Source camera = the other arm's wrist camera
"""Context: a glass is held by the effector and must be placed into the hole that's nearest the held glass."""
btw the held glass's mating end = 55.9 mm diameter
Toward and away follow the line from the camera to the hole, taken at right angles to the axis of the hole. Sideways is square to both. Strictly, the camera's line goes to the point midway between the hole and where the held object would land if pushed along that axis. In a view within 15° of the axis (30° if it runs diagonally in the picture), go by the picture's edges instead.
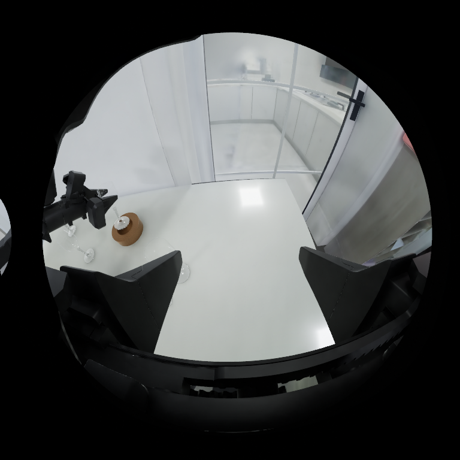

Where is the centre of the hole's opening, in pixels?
(124, 226)
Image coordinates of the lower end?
(121, 223)
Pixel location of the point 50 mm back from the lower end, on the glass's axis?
(115, 211)
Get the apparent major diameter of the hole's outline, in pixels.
19 px
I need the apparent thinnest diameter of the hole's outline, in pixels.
12 px
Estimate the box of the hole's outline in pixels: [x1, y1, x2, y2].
[117, 218, 132, 234]
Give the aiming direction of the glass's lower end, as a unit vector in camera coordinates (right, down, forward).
[-0.10, 0.63, 0.77]
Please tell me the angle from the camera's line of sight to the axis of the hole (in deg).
48°
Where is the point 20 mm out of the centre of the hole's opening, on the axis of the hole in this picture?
(121, 222)
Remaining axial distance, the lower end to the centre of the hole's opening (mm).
Can't tell exactly at this size: probably 0 to 46 mm. A closer look would help.
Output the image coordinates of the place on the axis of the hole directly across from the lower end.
(123, 225)
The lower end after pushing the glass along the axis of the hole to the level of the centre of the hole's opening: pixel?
(122, 224)
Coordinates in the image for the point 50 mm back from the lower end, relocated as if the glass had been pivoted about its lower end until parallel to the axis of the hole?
(113, 213)
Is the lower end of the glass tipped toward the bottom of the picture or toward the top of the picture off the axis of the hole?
Down
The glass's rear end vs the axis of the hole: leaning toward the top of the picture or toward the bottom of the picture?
Up
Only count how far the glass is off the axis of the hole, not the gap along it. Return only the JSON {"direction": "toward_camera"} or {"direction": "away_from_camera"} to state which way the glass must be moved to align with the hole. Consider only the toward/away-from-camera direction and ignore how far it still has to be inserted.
{"direction": "toward_camera"}
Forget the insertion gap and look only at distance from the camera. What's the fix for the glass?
Move it toward the camera.
